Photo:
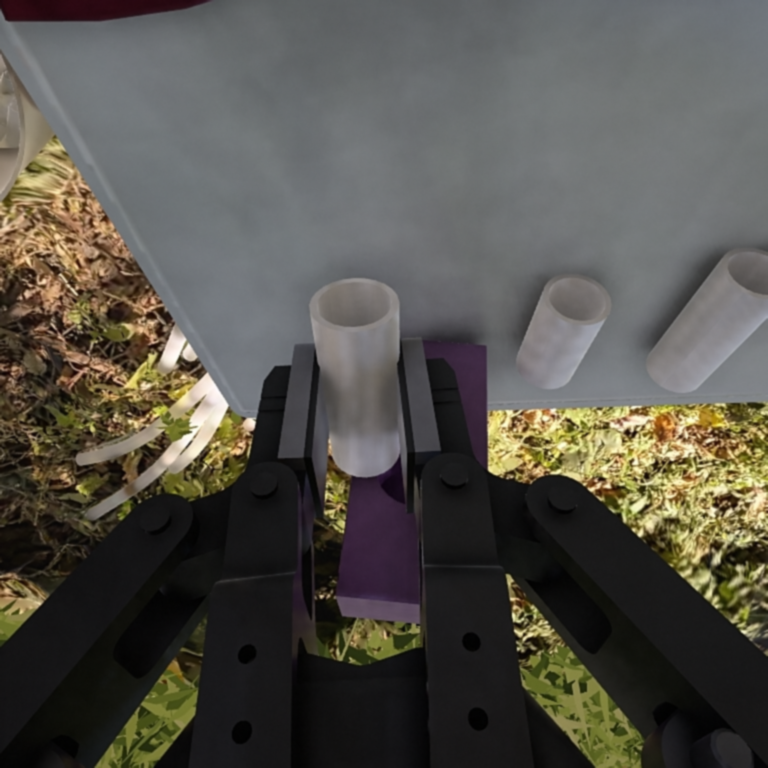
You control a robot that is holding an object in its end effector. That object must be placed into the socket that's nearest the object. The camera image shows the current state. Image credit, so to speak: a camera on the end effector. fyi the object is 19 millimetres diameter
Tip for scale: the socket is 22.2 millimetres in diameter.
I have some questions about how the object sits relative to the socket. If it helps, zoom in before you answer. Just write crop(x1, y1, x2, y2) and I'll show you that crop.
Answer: crop(230, 190, 580, 540)
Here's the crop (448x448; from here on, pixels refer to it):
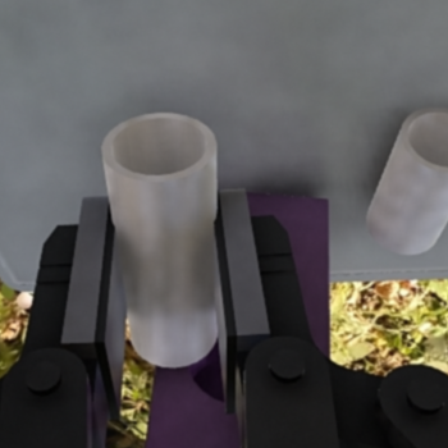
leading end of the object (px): [173, 331]
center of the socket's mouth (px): [236, 355]
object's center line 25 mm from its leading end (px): [167, 251]
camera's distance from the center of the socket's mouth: 15.2 cm
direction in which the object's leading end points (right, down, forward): [0.03, 0.71, 0.71]
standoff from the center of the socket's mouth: 5.3 mm
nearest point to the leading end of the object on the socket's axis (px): [238, 346]
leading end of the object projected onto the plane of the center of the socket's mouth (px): [174, 341]
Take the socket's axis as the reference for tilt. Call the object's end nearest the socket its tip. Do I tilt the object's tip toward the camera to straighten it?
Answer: No.
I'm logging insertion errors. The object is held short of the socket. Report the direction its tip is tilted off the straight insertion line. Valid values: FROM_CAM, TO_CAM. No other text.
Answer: TO_CAM
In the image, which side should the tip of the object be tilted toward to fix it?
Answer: Left
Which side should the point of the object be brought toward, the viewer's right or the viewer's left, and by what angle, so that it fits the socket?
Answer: The viewer's left, 3.3°
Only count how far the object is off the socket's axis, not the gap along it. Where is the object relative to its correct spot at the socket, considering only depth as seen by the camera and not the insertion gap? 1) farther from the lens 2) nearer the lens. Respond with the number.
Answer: 1
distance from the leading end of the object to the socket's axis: 14.3 mm
